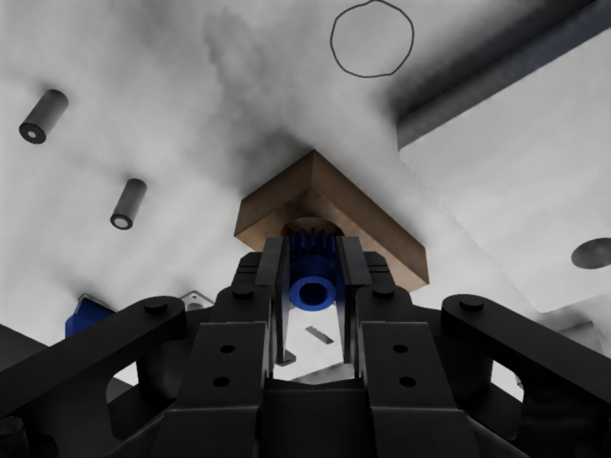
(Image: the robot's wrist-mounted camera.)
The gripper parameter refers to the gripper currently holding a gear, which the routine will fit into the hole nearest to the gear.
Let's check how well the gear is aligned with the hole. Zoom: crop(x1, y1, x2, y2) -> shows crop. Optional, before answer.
crop(230, 180, 410, 360)
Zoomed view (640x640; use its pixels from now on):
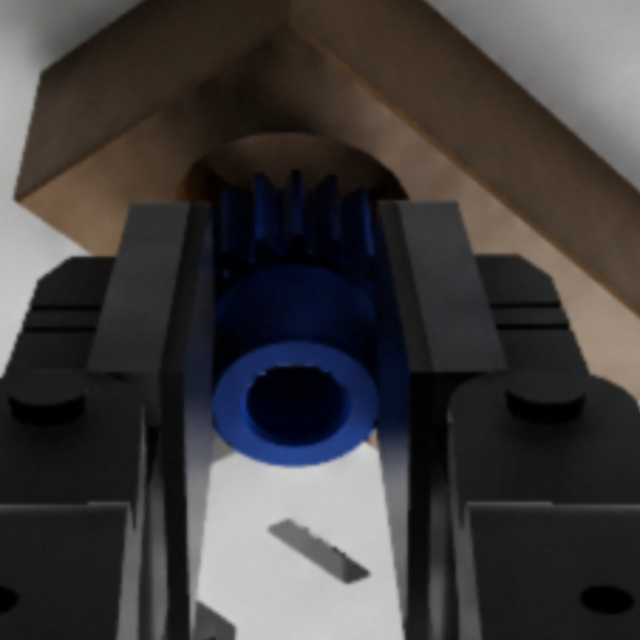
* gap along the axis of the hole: 6 mm
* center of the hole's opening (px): (292,216)

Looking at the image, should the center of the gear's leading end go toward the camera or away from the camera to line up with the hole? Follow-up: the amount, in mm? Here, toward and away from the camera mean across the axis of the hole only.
1 mm toward
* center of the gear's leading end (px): (291,264)
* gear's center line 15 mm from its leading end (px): (294,365)

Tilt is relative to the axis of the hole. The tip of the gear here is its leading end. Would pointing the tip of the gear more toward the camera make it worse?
No
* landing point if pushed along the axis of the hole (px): (294,219)
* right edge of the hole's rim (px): (412,225)
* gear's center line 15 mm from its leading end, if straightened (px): (281,391)
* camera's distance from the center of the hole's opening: 17.9 cm
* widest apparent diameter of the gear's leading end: 230 px
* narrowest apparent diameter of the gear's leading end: 183 px
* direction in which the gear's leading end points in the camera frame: [-0.01, -0.56, 0.83]
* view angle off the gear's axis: 37°

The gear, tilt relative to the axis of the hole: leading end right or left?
left
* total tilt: 14°
